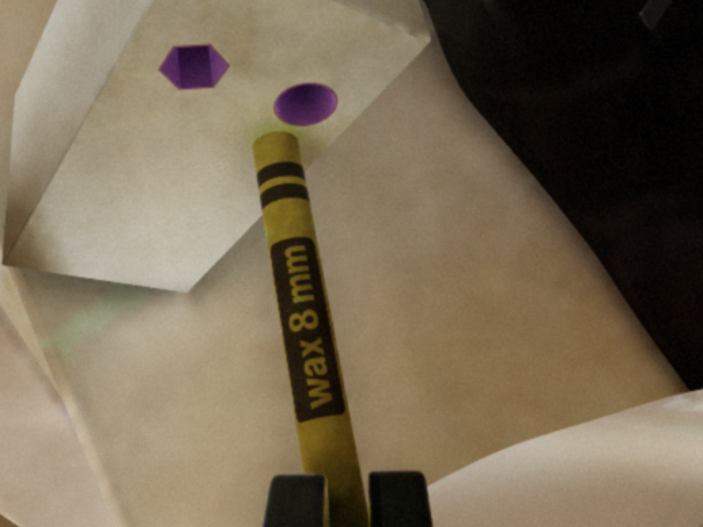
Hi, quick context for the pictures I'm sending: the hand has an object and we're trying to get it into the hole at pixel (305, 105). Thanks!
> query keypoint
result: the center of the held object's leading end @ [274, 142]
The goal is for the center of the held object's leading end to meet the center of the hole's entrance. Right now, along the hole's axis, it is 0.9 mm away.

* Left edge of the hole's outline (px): [276, 109]
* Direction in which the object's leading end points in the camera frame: [-0.18, -0.91, 0.38]
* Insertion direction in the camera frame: [-0.16, -0.85, 0.50]
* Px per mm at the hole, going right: 6.1
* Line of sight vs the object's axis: 59.4 degrees
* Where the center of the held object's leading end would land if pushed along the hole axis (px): [274, 138]
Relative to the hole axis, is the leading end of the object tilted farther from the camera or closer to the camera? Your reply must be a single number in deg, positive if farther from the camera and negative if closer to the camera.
-7.5
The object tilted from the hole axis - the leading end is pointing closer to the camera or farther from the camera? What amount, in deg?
Closer, 7.5 degrees
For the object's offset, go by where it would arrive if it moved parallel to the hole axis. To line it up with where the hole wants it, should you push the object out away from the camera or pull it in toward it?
Pull in
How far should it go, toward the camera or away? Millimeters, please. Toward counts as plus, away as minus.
+7.4 mm
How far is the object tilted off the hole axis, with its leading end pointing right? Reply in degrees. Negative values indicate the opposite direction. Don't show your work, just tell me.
-0.9
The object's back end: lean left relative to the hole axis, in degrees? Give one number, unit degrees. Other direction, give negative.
-0.9
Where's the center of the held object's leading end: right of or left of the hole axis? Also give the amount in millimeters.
Left, 6.2 mm
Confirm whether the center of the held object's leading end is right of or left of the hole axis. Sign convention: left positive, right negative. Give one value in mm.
6.2
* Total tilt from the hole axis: 7.5 degrees
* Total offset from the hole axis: 9.6 mm
